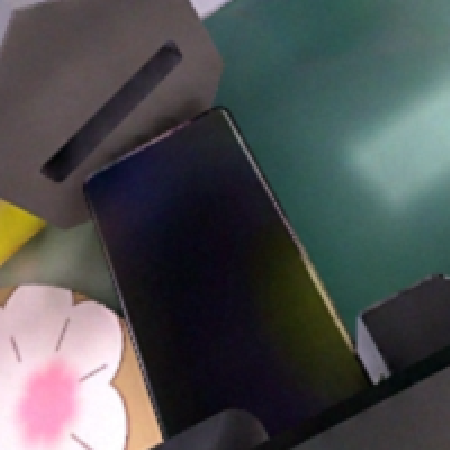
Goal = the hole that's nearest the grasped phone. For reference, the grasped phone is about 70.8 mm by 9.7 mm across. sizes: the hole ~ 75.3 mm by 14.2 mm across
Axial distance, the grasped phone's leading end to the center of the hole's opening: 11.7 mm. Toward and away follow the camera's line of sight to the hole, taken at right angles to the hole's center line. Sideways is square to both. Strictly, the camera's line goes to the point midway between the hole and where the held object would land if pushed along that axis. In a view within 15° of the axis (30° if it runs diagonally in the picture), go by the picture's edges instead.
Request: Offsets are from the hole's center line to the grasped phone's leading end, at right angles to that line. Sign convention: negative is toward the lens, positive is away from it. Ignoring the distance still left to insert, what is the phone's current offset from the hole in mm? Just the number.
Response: 19
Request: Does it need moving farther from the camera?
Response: No.
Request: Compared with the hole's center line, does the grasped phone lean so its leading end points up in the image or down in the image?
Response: Up
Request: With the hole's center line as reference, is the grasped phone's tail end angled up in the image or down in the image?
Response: Down
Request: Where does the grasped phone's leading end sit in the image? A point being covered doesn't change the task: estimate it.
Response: (154,143)
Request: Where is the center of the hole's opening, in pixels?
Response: (115,111)
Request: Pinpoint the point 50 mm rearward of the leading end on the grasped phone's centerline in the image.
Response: (199,247)
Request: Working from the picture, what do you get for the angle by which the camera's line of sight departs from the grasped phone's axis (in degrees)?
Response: 61°
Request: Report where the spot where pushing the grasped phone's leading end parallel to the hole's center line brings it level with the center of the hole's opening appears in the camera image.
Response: (139,129)
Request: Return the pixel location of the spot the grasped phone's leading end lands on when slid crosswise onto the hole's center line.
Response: (131,124)
